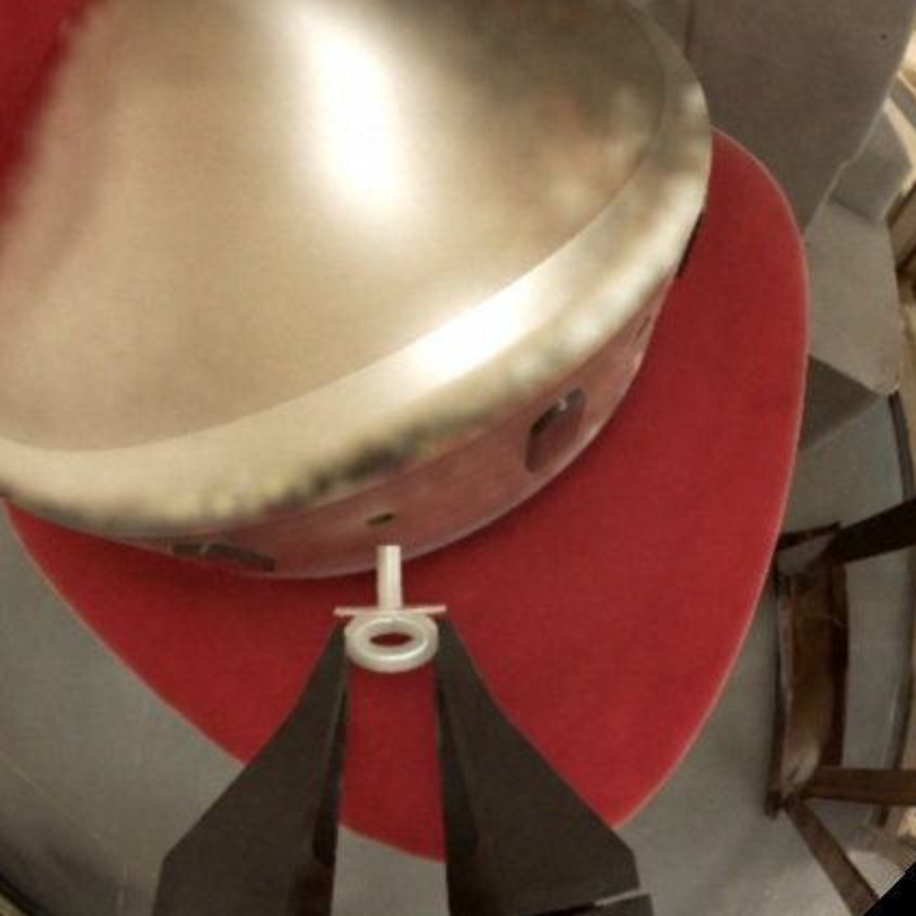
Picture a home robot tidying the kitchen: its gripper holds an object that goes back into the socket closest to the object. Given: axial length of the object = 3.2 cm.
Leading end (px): (388, 546)
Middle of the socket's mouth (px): (380, 520)
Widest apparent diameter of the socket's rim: 27 px
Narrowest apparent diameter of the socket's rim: 6 px
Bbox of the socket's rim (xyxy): [368, 515, 393, 525]
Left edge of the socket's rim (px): (368, 524)
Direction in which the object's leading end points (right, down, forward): [-0.03, -0.93, 0.36]
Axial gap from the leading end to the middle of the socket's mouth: 5.1 mm
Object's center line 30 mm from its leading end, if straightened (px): (426, 661)
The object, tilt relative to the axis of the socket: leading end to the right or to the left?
Right
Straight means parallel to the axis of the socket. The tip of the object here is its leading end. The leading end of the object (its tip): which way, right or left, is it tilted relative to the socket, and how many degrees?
Right, 16°
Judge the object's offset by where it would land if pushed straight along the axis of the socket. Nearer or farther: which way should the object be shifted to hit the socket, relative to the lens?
Nearer
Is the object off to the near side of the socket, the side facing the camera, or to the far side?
far
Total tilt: 17°
